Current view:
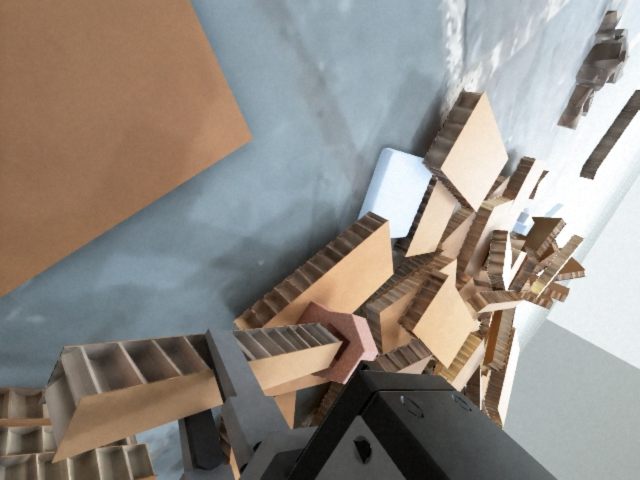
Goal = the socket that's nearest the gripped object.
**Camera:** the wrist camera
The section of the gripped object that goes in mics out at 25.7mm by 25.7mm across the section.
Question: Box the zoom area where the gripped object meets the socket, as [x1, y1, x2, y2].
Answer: [230, 260, 390, 420]
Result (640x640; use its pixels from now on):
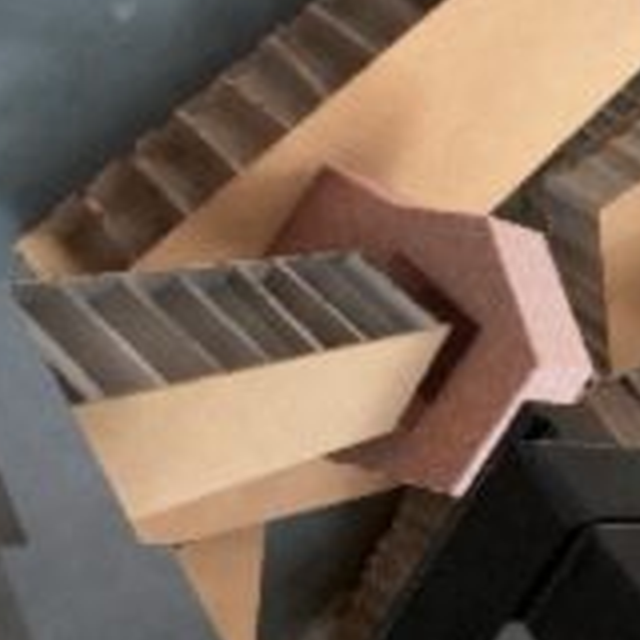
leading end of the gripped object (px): [377, 337]
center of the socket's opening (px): [403, 337]
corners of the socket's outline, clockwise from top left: [397, 247], [482, 327], [410, 434], [330, 347]
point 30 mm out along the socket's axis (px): [324, 327]
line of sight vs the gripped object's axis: 32°
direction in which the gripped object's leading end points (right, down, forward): [0.54, 0.18, 0.82]
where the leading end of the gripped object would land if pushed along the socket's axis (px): [389, 339]

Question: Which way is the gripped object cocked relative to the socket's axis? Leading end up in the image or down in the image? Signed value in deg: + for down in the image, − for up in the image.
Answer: -9

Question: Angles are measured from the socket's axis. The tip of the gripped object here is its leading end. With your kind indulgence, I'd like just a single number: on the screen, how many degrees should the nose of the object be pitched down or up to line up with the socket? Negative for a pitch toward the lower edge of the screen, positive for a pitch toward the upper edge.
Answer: -9°

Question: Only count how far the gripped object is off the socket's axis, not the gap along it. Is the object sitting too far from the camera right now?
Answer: Yes

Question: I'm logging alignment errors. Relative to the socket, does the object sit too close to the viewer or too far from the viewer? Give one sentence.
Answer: It sits too far from the viewer.

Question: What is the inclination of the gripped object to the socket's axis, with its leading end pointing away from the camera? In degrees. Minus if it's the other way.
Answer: 1
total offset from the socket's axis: 3.6 mm
